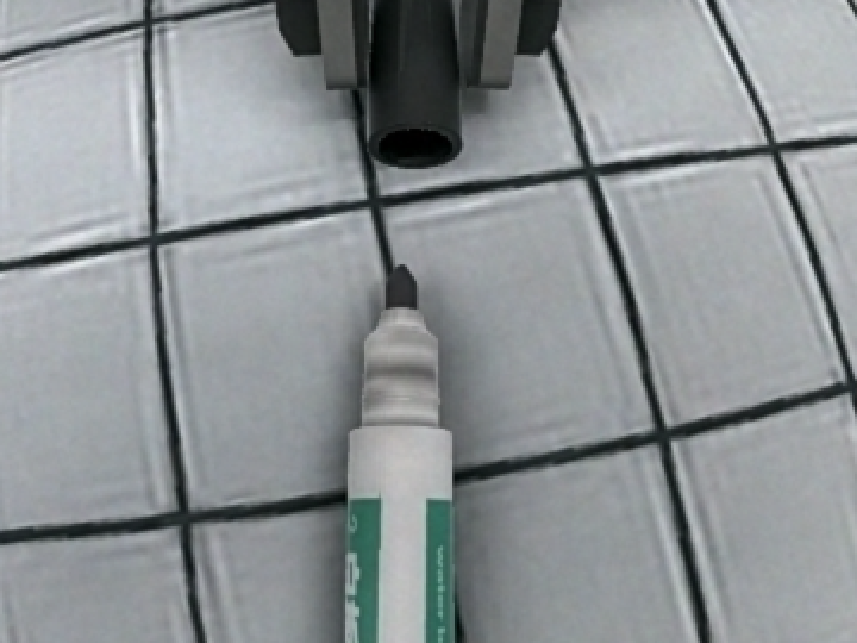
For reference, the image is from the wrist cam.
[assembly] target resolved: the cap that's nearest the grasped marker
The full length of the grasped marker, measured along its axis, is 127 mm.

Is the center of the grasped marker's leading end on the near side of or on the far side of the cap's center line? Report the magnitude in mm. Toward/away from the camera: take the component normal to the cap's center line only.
far side, 2.2 mm
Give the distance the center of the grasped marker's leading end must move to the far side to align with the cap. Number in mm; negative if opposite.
-2.2
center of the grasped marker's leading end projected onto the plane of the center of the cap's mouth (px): (401, 154)
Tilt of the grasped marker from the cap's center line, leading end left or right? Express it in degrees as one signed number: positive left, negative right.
-1
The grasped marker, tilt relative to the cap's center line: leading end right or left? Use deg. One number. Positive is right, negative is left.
1
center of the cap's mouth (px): (414, 147)
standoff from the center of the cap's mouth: 19.4 mm
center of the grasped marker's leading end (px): (401, 265)
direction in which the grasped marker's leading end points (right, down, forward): [0.00, -0.94, 0.33]
